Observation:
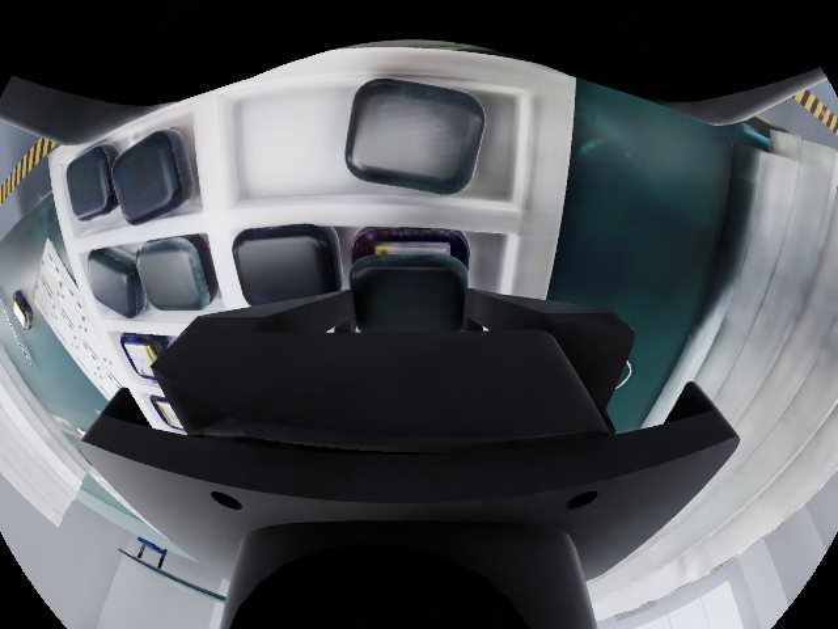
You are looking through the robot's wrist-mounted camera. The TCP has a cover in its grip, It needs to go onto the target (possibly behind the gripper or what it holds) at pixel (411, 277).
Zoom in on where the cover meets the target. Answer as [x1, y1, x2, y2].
[330, 190, 500, 360]
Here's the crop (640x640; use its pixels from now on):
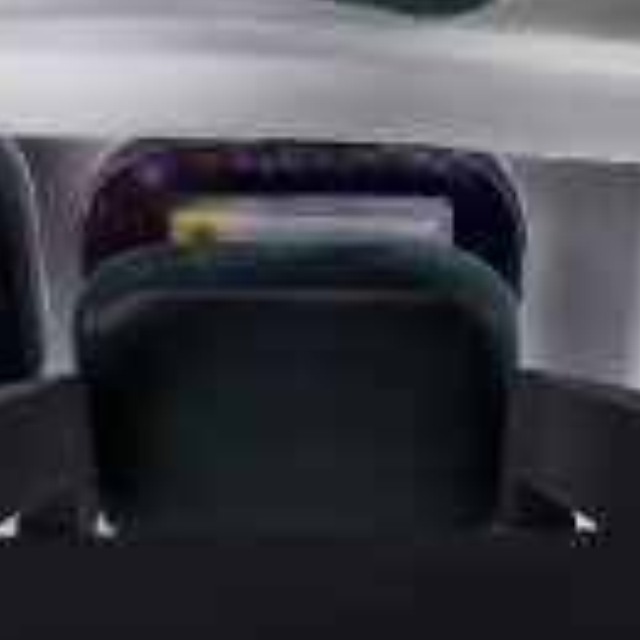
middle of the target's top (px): [307, 328]
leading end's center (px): [296, 413]
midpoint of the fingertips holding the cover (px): [295, 426]
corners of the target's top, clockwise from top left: [162, 205], [454, 209], [440, 443], [173, 438]
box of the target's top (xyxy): [162, 205, 454, 443]
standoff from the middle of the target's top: 0.0028 m
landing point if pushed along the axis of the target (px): [297, 400]
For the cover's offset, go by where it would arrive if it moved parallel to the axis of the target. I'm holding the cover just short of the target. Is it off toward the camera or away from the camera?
It's off away from the camera.
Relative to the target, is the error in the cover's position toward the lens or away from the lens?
Away from the lens
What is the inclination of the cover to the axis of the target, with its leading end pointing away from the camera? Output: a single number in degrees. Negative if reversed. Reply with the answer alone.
-1
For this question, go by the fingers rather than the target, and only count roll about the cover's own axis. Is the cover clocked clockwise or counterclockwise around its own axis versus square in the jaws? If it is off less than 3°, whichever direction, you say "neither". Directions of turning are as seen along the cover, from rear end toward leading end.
neither
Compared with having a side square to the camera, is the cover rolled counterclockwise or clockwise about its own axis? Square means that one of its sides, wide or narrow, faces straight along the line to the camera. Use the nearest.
counterclockwise
